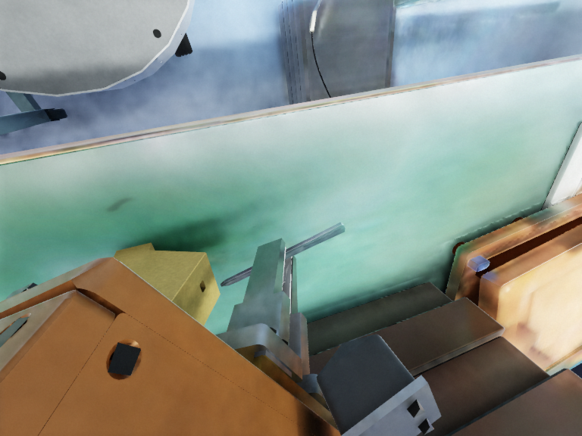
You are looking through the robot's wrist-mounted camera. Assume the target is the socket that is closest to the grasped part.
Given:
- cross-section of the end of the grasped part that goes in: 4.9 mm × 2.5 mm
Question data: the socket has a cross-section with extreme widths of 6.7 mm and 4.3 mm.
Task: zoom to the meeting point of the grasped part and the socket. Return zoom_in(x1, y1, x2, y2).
zoom_in(180, 240, 280, 340)
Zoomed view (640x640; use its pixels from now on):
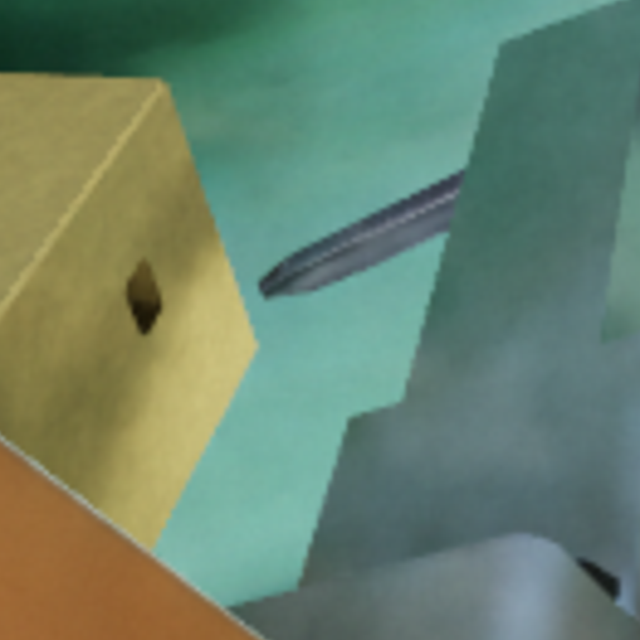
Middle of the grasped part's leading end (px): (263, 290)
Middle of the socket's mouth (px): (144, 297)
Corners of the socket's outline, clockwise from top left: (145, 253), (164, 305), (143, 341), (122, 289)
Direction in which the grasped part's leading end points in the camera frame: [-0.89, 0.44, 0.12]
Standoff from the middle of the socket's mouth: 8.1 mm
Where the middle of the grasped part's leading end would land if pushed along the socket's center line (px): (184, 285)
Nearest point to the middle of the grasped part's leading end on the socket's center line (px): (227, 303)
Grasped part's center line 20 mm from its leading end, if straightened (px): (467, 303)
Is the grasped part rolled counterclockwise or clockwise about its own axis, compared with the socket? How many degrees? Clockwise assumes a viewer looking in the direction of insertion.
Unclear from this view: probably between 0 degrees and 41 degrees counterclockwise. A closer look or another angle would help.
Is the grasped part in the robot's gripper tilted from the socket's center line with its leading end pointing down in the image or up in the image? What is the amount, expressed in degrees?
Down, 26 degrees
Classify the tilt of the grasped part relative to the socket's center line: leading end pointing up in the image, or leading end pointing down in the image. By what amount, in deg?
Down, 26 degrees
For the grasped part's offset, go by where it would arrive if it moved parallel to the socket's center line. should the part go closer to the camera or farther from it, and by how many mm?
closer to the camera, 7.0 mm
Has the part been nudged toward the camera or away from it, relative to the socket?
Away from it
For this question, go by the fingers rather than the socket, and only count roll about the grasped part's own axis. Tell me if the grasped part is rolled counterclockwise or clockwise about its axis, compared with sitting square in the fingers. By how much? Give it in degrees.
Hard to tell from this view: somewhere between 3 degrees counterclockwise and 44 degrees counterclockwise. A closer look or another angle would help.
